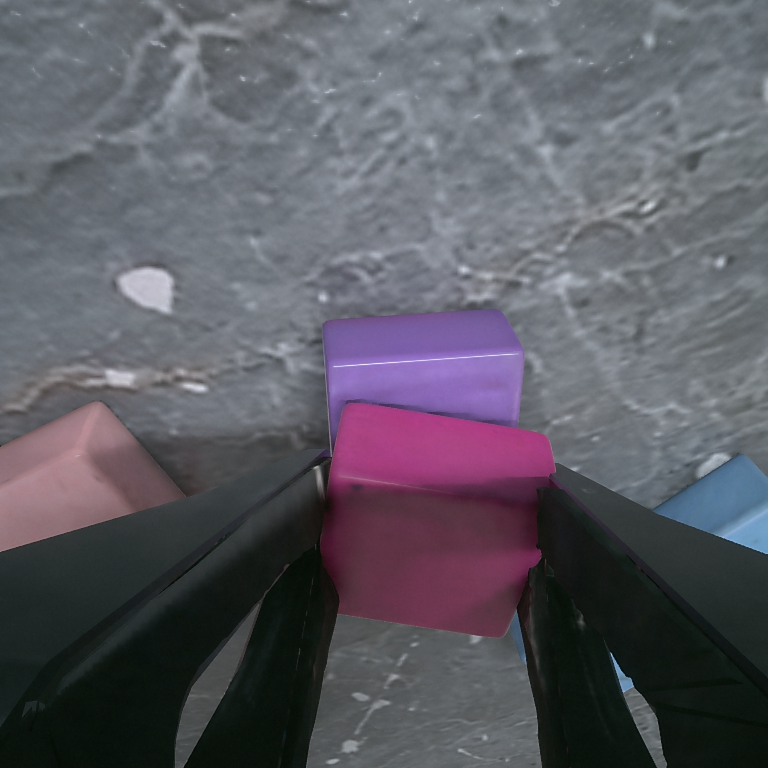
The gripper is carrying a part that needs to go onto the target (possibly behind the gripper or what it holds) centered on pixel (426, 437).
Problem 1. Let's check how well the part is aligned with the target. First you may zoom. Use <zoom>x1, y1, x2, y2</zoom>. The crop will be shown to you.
<zoom>240, 310, 630, 700</zoom>
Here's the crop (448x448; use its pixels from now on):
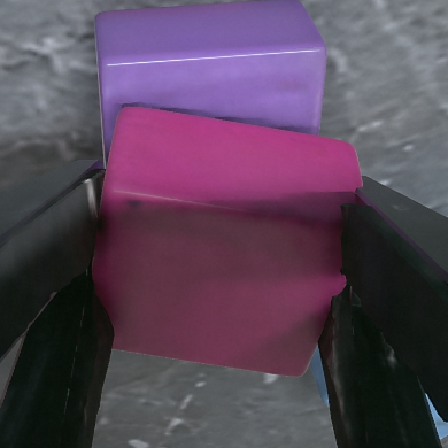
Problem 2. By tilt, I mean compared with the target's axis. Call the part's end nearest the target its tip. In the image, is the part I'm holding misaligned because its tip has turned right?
Yes
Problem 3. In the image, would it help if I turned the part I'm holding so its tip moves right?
No
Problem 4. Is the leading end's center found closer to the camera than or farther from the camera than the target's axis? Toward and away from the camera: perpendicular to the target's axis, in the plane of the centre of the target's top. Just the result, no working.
farther
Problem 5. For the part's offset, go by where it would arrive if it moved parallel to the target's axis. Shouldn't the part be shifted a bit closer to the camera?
Yes
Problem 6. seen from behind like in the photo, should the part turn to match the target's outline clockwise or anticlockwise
anticlockwise
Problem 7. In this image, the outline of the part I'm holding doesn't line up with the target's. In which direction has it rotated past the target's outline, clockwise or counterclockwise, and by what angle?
Clockwise, 9°.
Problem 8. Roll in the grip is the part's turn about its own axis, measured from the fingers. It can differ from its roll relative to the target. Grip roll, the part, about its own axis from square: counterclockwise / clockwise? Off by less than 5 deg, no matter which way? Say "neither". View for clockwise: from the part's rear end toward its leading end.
clockwise
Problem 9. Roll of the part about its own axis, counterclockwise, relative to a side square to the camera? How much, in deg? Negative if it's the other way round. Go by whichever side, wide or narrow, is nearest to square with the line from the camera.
-9
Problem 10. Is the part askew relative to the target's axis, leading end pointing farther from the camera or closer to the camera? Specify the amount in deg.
3 deg closer
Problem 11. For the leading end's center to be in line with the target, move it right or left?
right
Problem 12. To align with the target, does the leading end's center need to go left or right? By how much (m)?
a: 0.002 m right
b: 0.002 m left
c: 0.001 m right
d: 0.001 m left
a
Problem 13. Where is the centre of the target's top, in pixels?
[214, 146]
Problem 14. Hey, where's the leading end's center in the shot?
[216, 203]
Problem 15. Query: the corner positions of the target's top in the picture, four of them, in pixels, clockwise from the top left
[97, 61], [331, 44], [313, 218], [109, 237]
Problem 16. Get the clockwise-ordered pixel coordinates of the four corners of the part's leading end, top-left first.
[119, 100], [357, 139], [297, 290], [96, 258]
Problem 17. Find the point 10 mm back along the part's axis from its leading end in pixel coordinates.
[214, 260]
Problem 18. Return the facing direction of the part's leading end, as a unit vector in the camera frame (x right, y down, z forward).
[0.08, -0.60, 0.80]
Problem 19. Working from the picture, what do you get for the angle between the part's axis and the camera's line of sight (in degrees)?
46
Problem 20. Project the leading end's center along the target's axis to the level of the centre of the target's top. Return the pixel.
[210, 181]
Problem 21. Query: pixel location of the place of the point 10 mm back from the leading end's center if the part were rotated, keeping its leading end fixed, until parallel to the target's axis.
[230, 255]
